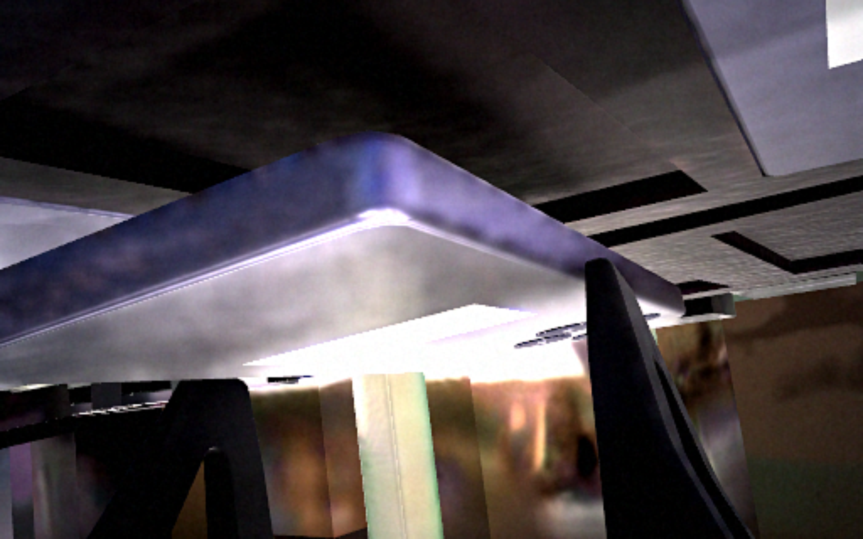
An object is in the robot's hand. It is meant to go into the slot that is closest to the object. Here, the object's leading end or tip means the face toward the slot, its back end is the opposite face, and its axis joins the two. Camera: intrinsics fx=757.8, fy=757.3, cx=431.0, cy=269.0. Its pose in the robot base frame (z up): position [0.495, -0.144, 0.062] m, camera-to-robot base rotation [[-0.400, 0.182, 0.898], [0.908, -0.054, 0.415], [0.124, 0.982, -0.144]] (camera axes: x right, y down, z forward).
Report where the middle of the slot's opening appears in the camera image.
[442, 173]
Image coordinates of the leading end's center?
[423, 296]
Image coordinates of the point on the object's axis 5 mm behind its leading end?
[427, 322]
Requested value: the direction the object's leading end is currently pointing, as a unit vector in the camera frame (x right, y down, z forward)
[-0.18, -0.96, 0.20]
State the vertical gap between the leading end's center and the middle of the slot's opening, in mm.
25.2 mm
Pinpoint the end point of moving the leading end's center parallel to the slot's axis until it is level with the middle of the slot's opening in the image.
[407, 171]
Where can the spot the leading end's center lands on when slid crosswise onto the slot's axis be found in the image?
[457, 295]
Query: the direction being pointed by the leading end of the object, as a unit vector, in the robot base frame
[0.08, -0.03, -1.00]
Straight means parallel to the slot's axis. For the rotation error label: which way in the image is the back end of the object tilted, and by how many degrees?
Right, 4°
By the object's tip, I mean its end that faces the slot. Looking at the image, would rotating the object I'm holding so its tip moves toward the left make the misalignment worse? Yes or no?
Yes
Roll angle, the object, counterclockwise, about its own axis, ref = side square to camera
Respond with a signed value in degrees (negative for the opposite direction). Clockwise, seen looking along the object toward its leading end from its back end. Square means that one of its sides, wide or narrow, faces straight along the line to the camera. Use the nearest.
+26
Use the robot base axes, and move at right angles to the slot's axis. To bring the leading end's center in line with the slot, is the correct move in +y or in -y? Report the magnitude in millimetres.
+y, 8.2 mm
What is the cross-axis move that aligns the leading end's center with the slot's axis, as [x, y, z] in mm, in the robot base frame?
[1.3, 8.2, 0.0]
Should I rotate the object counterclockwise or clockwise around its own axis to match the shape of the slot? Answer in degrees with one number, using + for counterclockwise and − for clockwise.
+4
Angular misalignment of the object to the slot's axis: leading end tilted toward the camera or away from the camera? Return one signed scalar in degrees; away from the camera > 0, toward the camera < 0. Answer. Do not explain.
+4
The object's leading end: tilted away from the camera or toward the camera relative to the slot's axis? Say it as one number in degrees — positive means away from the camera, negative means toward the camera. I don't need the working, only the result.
+4
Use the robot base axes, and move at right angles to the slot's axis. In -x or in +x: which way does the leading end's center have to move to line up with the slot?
+x
